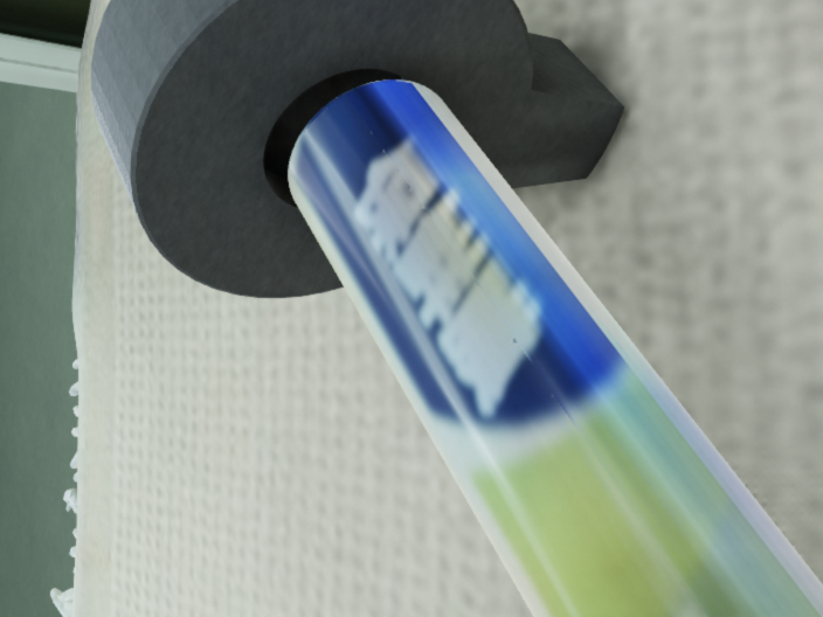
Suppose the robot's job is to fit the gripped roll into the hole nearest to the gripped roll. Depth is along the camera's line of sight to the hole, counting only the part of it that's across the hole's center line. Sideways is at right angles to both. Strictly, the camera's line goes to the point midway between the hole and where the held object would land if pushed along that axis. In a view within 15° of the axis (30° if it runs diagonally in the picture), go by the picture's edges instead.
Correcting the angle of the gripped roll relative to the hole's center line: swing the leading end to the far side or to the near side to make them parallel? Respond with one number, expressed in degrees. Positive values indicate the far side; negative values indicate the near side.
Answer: -1
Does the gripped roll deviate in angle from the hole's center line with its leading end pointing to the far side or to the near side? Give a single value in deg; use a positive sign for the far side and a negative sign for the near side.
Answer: 1
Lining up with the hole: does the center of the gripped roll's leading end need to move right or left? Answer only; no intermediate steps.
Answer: Left
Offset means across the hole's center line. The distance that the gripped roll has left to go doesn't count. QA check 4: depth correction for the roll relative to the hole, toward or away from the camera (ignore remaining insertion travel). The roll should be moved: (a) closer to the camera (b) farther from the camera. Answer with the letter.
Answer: b
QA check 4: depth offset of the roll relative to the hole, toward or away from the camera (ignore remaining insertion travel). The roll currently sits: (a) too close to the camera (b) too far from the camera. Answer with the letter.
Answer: a
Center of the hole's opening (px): (346, 143)
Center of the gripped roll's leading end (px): (368, 151)
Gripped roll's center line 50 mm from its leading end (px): (477, 312)
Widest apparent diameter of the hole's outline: 175 px
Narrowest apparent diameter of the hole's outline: 124 px
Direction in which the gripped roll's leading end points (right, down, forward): [-0.43, -0.67, 0.61]
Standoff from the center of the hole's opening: 9 mm
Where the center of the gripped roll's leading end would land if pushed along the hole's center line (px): (352, 127)
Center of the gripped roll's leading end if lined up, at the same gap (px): (362, 167)
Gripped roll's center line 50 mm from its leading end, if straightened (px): (478, 313)
